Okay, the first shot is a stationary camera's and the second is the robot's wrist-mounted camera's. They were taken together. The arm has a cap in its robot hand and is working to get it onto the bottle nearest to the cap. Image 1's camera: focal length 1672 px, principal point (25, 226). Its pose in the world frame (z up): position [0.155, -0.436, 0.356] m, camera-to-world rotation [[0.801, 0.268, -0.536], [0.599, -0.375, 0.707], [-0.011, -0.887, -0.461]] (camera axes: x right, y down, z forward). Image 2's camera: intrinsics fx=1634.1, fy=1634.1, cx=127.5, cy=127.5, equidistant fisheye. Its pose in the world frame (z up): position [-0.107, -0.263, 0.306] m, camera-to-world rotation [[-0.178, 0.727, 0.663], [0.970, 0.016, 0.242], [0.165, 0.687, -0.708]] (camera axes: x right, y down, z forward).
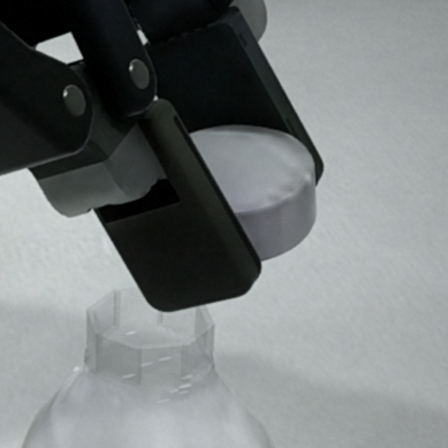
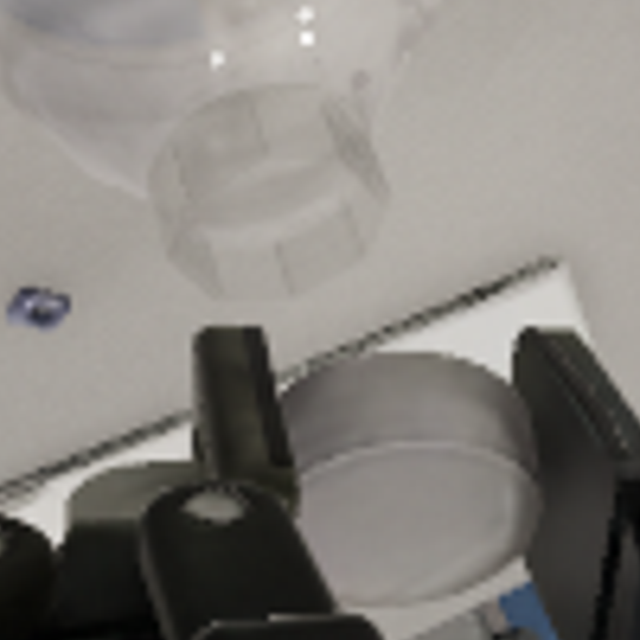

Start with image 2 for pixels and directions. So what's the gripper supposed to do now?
Swing the cap's tail end 8° right and 6° to the far side, pivoting on its leading end. Shift the cap 4 mm left and 15 mm to the near side. Then push it straight on.
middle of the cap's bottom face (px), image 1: (235, 220)
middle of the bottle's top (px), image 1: (150, 316)
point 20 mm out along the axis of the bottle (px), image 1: (152, 221)
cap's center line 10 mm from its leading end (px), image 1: (231, 174)
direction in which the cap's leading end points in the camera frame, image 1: [0.14, 0.82, 0.56]
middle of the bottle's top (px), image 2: (280, 228)
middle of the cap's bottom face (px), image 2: (388, 439)
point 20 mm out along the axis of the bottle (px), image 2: (327, 379)
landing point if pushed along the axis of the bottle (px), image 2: (342, 298)
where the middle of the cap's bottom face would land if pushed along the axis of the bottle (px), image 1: (230, 311)
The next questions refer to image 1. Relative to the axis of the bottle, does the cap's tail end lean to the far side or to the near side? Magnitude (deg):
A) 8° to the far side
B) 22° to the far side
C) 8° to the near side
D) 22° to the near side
C
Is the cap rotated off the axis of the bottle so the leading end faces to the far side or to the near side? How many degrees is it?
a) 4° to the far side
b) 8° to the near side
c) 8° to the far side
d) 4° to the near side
c
